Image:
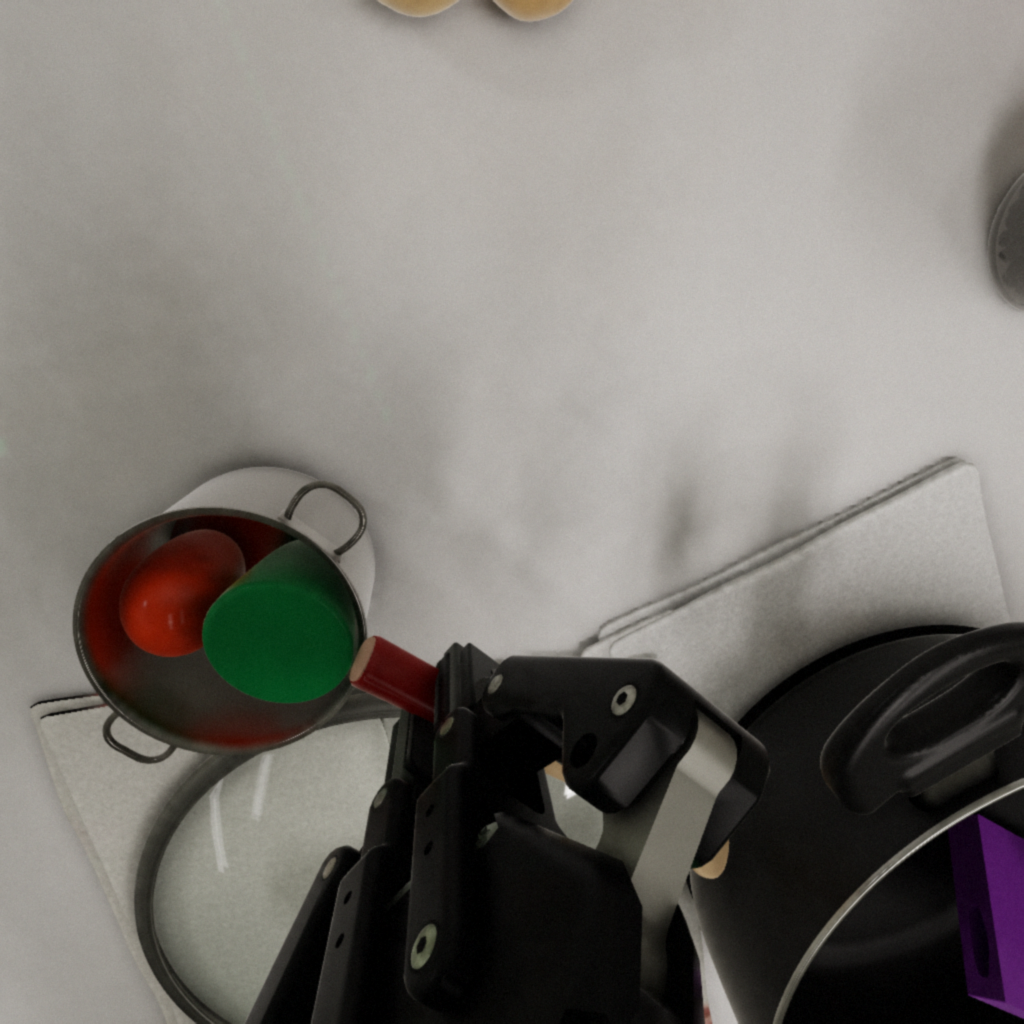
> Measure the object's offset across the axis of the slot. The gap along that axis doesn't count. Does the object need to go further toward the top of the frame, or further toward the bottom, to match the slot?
Further toward the top

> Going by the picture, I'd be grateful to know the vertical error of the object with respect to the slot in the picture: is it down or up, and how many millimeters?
Down, 9 mm

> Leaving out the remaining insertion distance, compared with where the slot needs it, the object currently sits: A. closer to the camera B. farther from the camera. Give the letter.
A

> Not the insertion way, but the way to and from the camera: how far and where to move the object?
1 mm farther from the camera

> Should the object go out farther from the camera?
Yes

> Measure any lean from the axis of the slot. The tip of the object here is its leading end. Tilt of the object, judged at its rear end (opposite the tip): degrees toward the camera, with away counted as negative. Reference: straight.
13°
